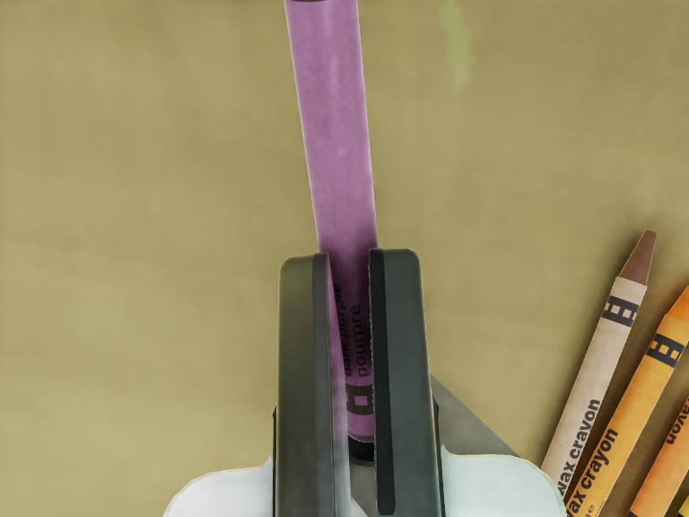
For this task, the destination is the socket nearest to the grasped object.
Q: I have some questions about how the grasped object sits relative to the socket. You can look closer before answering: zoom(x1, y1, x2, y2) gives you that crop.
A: zoom(270, 270, 480, 480)
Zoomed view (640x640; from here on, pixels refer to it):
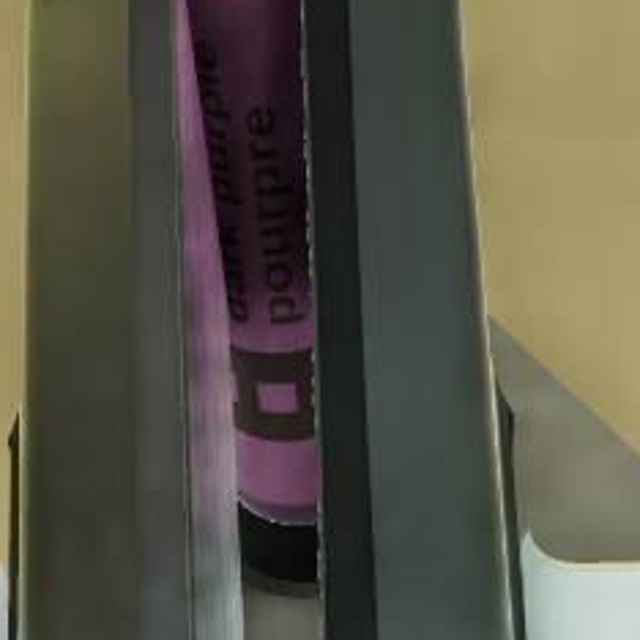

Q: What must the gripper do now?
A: It's lined up and straight, so guide it straight in.

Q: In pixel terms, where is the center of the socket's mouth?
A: (307, 516)

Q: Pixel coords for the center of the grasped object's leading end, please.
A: (300, 474)

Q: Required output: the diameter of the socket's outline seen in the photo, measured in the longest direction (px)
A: 163 px

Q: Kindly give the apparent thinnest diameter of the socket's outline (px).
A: 127 px

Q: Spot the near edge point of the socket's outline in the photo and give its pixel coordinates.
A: (313, 582)

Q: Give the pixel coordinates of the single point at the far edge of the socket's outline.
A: (301, 454)

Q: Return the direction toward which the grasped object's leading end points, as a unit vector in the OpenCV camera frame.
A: [0.10, 0.81, 0.58]

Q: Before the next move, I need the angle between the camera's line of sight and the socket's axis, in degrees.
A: 40.3°

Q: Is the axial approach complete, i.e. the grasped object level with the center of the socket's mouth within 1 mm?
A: no

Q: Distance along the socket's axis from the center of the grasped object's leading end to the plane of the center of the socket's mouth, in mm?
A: 2.8 mm

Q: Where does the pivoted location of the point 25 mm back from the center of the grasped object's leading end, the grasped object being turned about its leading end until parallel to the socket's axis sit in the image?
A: (266, 103)

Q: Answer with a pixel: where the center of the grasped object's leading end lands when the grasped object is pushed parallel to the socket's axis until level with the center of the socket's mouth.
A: (303, 510)
